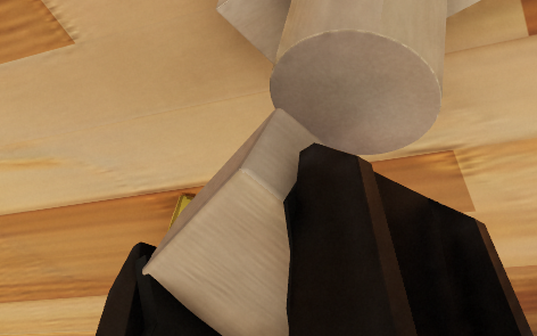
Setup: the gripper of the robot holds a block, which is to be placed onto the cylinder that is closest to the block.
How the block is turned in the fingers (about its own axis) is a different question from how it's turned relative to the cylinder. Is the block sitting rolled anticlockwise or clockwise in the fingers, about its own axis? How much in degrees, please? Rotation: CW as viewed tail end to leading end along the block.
10° anticlockwise
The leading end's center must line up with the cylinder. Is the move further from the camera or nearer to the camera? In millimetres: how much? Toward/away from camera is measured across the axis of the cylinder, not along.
2.3 mm nearer
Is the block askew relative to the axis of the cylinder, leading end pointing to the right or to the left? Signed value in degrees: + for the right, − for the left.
11
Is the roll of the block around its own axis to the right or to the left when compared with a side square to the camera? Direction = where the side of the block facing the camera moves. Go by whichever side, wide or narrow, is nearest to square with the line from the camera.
right
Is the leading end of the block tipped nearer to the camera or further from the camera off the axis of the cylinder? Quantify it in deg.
11° further
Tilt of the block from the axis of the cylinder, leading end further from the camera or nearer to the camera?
further
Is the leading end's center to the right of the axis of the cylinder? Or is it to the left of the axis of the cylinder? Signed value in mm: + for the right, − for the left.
-3.9
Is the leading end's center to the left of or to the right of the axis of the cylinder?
left
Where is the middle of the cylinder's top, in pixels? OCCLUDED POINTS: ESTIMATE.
[353, 99]
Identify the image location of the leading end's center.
[305, 225]
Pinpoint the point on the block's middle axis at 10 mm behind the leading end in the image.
[282, 271]
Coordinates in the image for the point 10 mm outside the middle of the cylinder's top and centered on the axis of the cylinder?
[346, 142]
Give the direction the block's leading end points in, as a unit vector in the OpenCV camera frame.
[0.35, -0.58, 0.73]
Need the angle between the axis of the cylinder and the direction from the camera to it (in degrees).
45
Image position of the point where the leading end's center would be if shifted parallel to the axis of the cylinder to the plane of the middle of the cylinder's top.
[329, 104]
